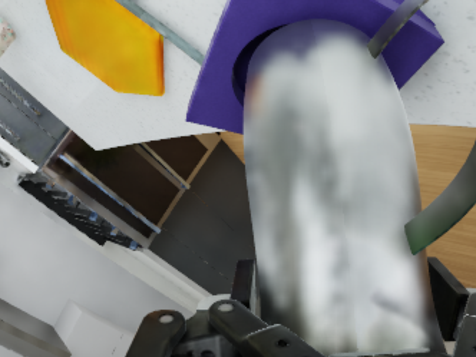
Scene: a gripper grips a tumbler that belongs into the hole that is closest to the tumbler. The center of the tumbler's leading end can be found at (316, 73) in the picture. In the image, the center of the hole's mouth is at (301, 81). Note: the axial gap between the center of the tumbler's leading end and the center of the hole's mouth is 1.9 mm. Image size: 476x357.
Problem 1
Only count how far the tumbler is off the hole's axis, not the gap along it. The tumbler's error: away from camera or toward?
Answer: Toward the camera.
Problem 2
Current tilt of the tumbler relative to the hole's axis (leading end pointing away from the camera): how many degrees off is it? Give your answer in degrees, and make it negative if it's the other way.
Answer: -1
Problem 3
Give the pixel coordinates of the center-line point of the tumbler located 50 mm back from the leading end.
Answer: (326, 133)
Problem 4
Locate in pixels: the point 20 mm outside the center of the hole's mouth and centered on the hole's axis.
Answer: (304, 102)
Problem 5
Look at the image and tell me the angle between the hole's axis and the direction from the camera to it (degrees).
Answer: 39°
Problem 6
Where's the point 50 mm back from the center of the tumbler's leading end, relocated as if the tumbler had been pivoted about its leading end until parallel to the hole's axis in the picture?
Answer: (325, 132)
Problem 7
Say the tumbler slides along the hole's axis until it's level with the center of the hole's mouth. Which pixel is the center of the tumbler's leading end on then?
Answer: (315, 71)
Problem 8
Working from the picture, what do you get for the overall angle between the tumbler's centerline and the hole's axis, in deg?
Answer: 1°
